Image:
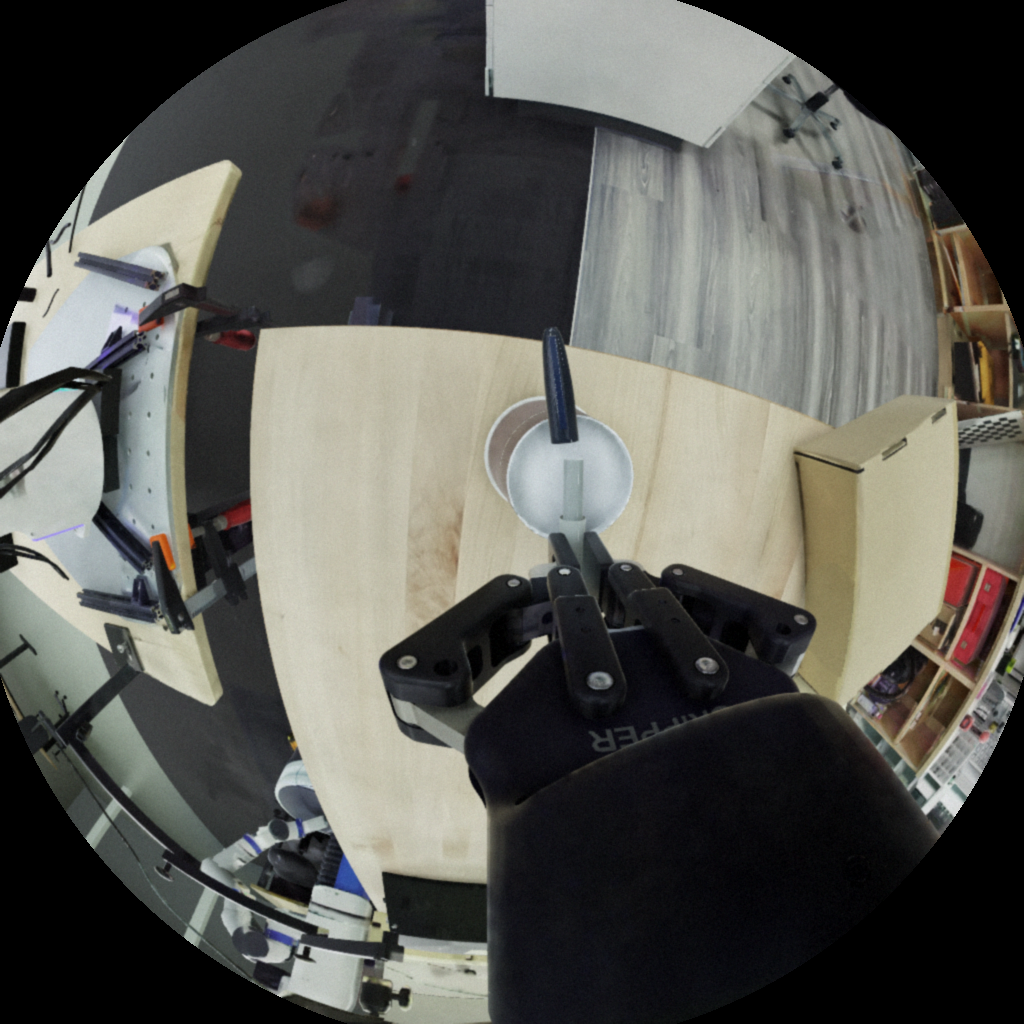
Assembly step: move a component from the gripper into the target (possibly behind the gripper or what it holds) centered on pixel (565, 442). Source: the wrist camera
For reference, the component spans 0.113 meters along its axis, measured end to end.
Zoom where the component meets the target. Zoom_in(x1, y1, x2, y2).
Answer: zoom_in(510, 410, 630, 530)
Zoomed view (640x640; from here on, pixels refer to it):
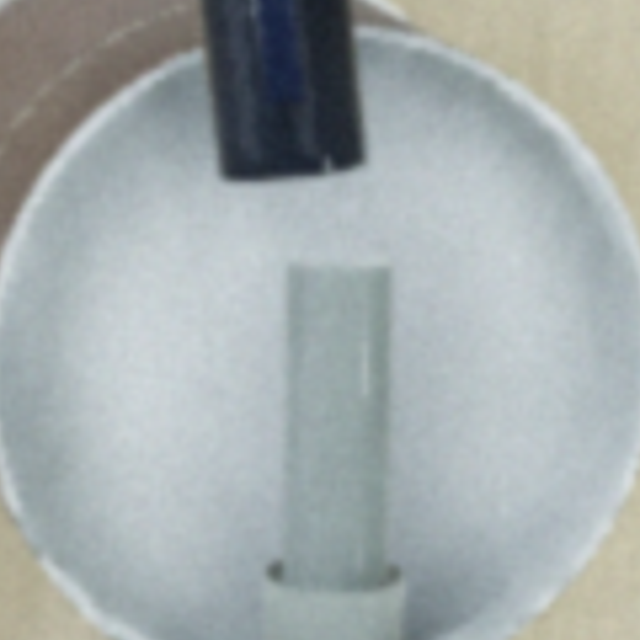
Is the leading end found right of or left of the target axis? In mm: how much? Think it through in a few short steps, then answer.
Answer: Leading end at [339, 261], target at [293, 172]
Gap along the axis ≈ 7.7 mm
Pushed straight in, it lands at [330, 168]
Its miss has a component of 36.7 px right
Scale that way ≈ 12.17 px/mm
Offset = 36.7 / 12.17 = 3.0 mm
Final answer: Right, 3.0 mm
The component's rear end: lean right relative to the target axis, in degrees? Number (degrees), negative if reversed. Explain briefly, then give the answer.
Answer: Leading end at [339, 261]
20 mm back along its center line: [336, 496]
If it were straight, that would be at [361, 495]
The difference has a component of 24.9 px left
At about 11.79 px/mm, that's 24.9 / 11.79 = 2.1 mm
Its rear end leans asin(2.1 / 20) = 6° that way, so its leading end points right
Final answer: -6
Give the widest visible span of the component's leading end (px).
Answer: 108 px
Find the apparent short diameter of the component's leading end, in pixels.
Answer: 14 px
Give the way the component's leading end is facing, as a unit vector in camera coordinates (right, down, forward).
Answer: [-0.02, -0.96, -0.27]
